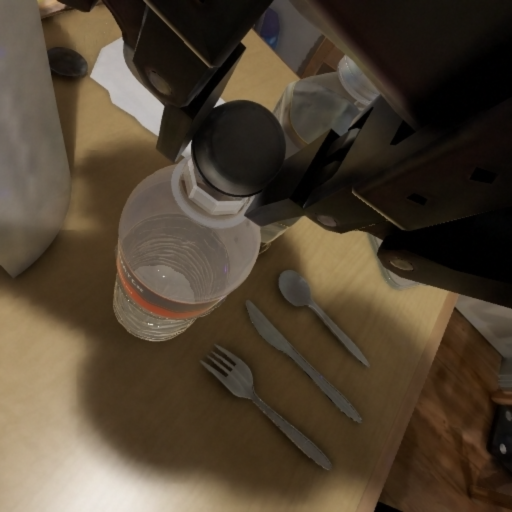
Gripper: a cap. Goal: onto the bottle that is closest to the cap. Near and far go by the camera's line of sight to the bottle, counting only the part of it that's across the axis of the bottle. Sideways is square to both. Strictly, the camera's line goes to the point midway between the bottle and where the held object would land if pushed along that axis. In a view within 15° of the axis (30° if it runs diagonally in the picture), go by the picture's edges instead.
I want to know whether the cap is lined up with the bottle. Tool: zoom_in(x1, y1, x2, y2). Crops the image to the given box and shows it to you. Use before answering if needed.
zoom_in(160, 80, 320, 240)
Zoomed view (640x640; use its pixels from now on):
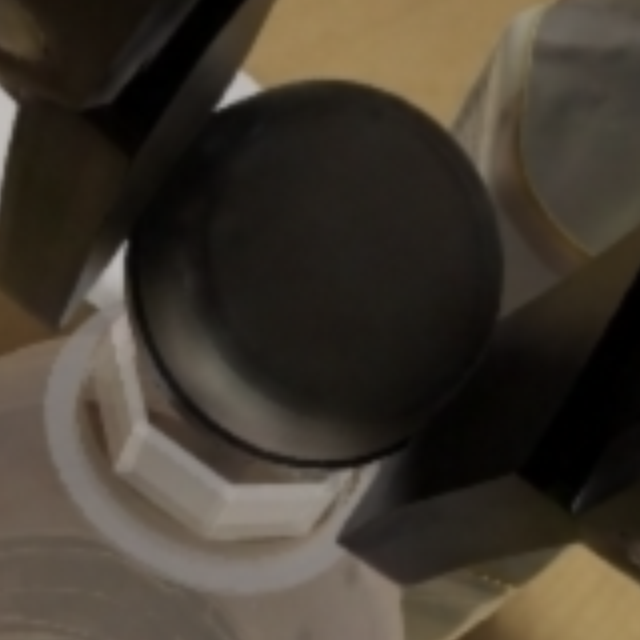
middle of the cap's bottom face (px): [307, 291]
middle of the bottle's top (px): [252, 377]
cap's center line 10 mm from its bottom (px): [344, 259]
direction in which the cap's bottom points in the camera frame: [-0.33, -0.06, 0.94]
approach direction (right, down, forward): [-0.39, 0.34, 0.86]
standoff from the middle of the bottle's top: 7 mm
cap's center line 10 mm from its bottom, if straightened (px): [352, 209]
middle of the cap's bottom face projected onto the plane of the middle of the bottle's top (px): [278, 344]

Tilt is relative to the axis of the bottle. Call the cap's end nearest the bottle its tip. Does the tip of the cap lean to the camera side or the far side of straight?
It leans to the far side, by 23°.

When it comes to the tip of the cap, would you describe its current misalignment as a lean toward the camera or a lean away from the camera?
Away

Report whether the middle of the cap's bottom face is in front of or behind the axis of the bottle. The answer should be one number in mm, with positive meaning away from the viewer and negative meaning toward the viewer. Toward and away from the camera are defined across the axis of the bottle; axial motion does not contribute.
5
